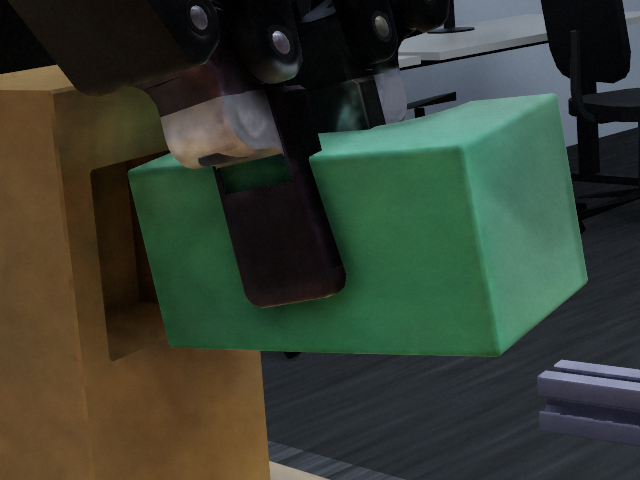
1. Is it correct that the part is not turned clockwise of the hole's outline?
Yes
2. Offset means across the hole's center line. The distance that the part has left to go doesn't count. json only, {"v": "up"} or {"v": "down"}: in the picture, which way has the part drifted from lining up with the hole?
{"v": "up"}
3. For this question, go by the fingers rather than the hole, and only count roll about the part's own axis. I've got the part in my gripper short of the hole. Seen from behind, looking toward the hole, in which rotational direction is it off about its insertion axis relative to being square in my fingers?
Counter-clockwise
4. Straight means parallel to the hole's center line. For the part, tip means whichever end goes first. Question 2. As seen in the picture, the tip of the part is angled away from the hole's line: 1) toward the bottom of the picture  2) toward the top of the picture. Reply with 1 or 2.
1
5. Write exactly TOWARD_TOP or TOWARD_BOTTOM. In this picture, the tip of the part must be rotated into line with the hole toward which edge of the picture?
TOWARD_TOP
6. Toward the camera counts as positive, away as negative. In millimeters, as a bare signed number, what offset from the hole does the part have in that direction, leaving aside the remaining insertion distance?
-4.3
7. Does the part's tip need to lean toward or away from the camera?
It needs to lean toward the camera.
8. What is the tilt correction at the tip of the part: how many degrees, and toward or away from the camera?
2.5° toward the camera
